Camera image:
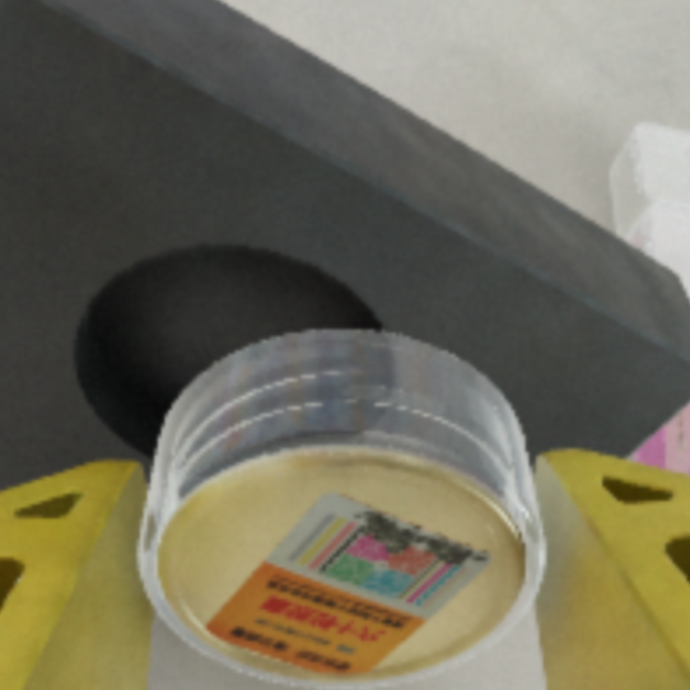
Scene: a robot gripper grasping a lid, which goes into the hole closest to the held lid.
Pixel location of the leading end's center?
(341, 475)

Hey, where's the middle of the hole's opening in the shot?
(232, 376)

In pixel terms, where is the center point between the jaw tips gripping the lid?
(338, 493)

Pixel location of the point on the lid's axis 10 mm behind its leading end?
(341, 546)

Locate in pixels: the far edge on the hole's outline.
(231, 480)

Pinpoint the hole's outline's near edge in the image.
(234, 245)

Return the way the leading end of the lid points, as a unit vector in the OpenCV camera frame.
[-0.02, -0.47, 0.88]

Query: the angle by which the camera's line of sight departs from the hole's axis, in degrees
44

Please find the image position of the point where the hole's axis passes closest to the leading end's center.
(219, 493)

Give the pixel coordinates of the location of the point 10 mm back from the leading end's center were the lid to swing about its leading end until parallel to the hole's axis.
(341, 550)

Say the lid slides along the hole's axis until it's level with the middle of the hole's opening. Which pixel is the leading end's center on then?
(340, 357)

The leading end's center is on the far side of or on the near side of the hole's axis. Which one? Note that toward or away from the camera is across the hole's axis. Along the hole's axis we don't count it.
near side

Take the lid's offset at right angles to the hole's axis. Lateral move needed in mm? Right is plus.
-13 mm

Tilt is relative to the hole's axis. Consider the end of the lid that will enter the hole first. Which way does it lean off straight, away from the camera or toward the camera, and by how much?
Away from the camera, 4°

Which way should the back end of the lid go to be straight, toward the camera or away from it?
Away from the camera, by 4°.
